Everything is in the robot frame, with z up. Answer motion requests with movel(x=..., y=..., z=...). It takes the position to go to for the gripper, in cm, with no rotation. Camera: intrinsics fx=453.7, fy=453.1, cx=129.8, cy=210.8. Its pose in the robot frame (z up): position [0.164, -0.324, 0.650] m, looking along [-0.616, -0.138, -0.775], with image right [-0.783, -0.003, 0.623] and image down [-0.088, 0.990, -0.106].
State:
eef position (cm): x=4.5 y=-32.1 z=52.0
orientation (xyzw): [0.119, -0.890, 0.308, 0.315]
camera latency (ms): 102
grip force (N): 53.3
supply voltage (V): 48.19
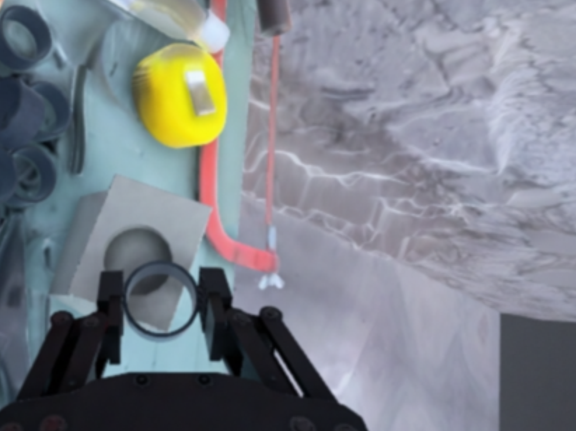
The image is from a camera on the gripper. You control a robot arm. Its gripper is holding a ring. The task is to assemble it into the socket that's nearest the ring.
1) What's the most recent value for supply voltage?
48.19 V
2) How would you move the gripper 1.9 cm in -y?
movel(x=4.5, y=-34.0, z=52.0)
